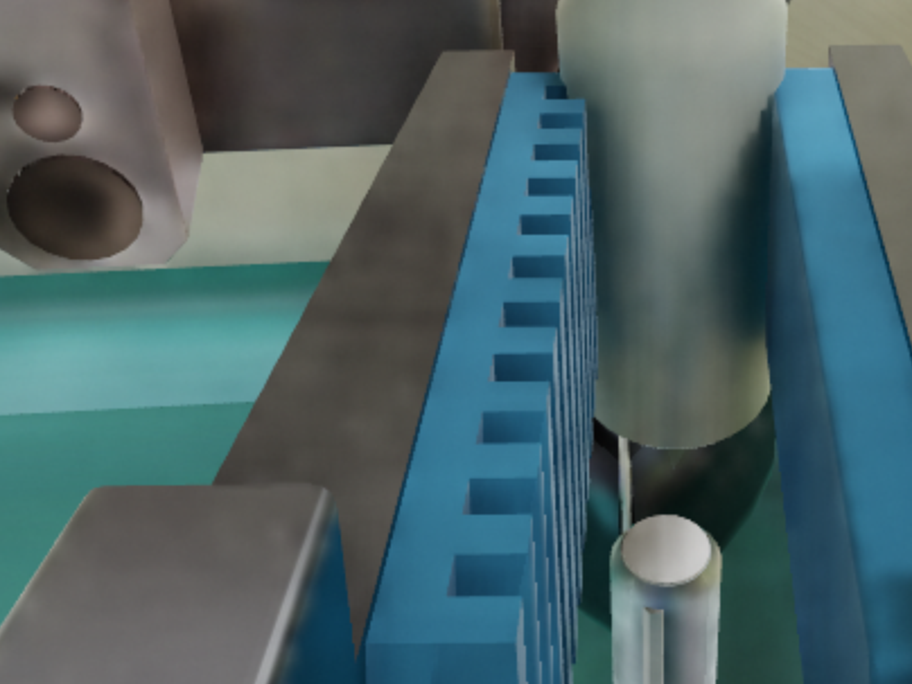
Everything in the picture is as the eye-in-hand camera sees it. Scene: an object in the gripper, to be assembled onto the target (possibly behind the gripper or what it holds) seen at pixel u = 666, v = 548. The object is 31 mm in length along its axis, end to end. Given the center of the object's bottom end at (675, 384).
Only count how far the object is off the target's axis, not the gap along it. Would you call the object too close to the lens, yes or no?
Yes

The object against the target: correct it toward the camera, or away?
away

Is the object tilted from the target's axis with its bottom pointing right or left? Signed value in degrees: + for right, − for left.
1

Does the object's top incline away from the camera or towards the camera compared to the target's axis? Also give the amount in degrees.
0°
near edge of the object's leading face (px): (675, 454)
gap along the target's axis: 18 mm
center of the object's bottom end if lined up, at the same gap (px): (668, 357)
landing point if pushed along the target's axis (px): (672, 575)
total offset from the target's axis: 2 mm
